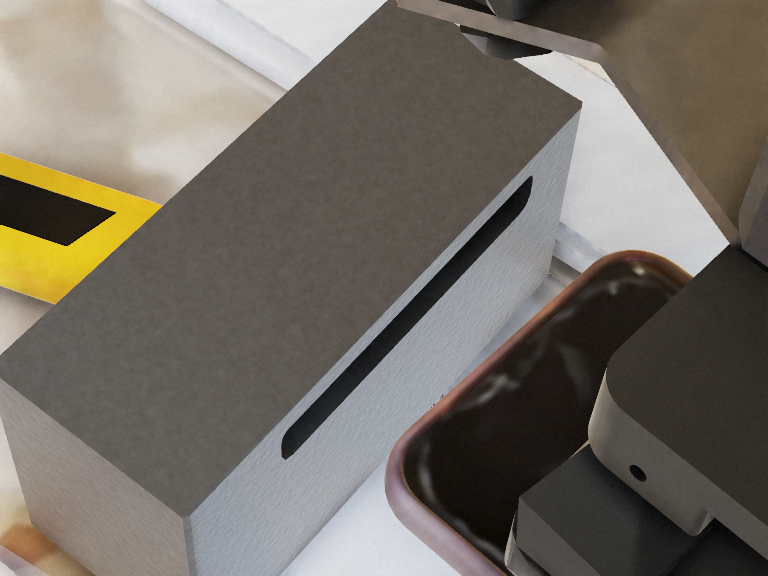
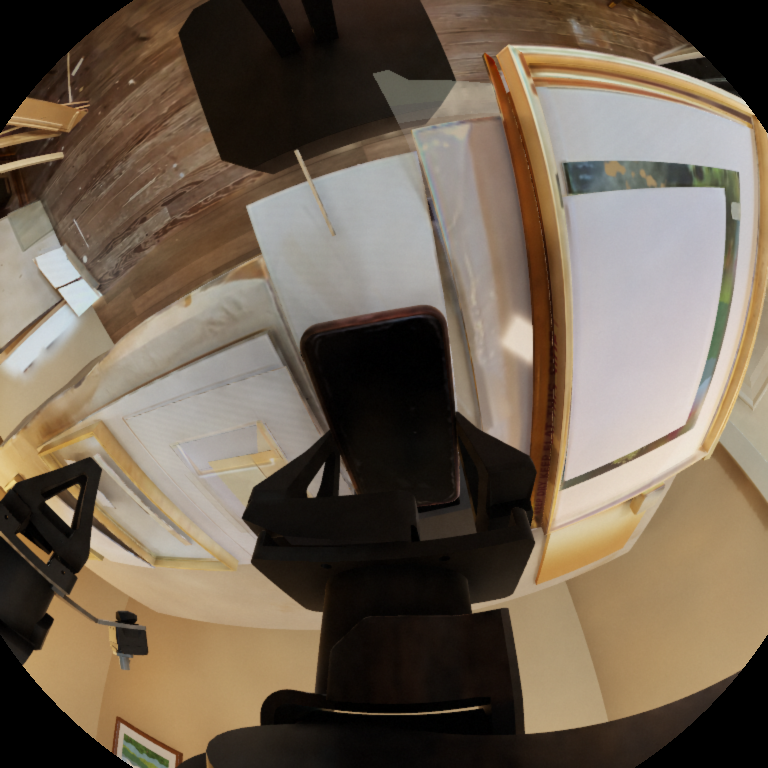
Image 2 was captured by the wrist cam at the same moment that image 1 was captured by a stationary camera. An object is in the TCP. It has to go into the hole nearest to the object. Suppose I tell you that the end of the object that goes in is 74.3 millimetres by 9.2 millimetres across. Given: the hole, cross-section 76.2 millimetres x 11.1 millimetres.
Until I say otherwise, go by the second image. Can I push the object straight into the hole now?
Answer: Not yet. Swing the object's rear end 5 degrees left, pivoting on its leading end. Twist it 3 degrees counterclockwise, as seen from its rear end. Shift the object 8.8 mm to the far side. Then slide it straight in.
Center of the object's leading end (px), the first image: (498, 352)
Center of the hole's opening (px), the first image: (412, 313)
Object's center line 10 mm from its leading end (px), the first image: (541, 386)
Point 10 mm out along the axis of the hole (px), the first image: (455, 342)
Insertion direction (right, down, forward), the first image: [-0.78, -0.53, 0.32]
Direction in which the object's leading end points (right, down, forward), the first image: [-0.73, -0.59, 0.35]
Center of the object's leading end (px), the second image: (411, 503)
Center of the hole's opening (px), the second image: (414, 508)
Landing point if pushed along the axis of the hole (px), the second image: (416, 516)
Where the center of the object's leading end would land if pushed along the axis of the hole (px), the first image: (410, 292)
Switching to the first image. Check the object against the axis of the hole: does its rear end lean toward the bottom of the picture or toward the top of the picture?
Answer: Down
